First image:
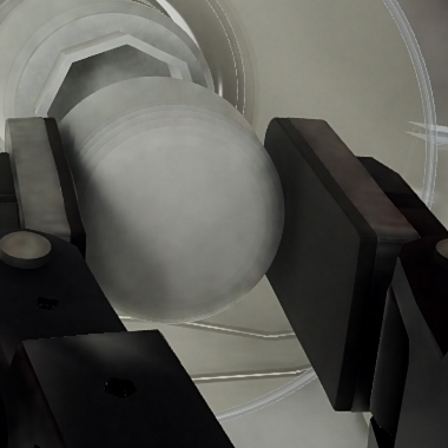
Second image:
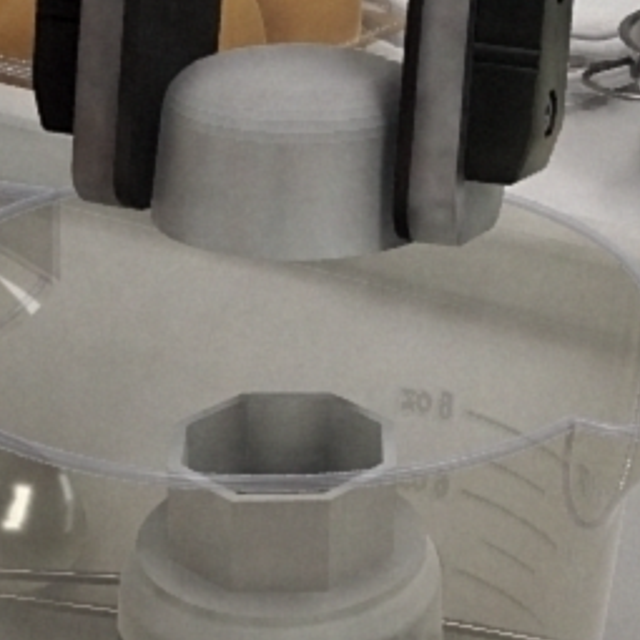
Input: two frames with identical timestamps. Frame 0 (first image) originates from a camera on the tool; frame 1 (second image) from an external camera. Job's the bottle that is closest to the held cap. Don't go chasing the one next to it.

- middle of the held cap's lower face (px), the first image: [151, 192]
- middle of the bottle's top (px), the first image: [121, 118]
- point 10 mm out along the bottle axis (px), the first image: [129, 126]
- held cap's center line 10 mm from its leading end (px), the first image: [166, 209]
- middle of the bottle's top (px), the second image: [284, 443]
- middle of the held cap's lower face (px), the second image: [301, 209]
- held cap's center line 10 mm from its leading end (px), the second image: [300, 122]
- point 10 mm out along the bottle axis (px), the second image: [285, 362]
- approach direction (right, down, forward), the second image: [-0.08, 0.94, 0.33]
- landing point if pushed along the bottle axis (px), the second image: [297, 414]
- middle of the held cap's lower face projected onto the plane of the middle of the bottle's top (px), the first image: [127, 162]
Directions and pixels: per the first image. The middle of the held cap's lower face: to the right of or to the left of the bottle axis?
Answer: right
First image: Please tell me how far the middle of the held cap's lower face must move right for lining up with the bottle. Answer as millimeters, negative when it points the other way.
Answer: -1
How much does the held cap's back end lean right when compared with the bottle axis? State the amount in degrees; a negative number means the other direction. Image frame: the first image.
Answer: +2
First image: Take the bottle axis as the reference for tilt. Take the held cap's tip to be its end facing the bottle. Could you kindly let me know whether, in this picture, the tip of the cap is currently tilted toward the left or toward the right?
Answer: The tip is tilted toward the left.
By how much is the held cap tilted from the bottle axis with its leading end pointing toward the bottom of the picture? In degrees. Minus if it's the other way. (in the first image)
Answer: -3
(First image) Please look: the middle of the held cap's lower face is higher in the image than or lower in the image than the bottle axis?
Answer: lower
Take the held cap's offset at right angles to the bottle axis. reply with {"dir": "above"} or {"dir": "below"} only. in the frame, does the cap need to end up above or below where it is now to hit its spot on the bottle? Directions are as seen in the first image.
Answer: {"dir": "above"}
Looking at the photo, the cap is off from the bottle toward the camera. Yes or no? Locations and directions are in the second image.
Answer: No
